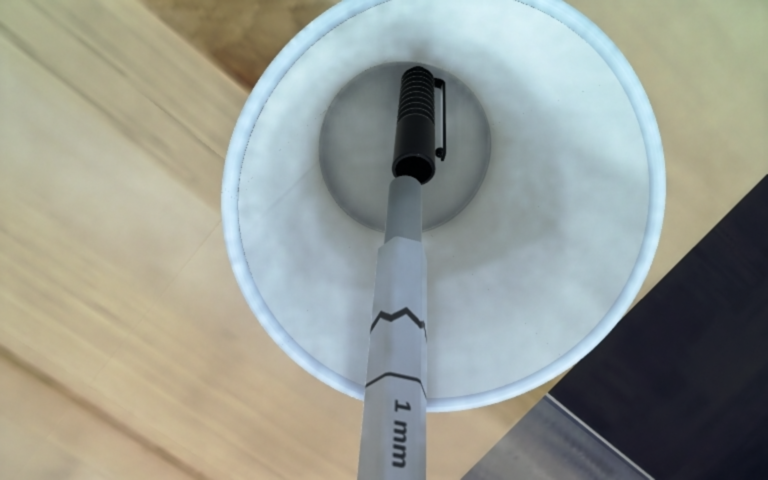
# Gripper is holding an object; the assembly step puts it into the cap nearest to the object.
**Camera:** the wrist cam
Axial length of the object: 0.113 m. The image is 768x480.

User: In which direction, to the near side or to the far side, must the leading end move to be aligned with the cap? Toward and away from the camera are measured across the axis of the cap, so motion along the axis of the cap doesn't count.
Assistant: Far side
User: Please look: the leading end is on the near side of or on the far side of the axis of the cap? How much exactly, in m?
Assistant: Near side, 0.0033 m
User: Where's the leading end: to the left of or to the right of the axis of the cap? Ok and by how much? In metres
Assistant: Left, 0.0020 m
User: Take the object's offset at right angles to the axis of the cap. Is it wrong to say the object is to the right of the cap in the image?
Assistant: Yes
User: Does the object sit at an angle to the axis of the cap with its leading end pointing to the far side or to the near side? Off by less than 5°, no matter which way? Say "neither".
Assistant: Far side
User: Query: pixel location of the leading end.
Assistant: [405, 189]
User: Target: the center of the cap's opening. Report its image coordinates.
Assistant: [413, 170]
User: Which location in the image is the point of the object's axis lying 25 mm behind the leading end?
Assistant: [402, 250]
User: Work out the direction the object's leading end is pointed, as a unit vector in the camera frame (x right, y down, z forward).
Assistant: [0.05, -0.63, 0.77]
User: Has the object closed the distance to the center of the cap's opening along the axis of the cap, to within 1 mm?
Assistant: No
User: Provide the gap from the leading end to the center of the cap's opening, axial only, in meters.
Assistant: 0.0118 m
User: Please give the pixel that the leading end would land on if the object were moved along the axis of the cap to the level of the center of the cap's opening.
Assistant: [407, 161]
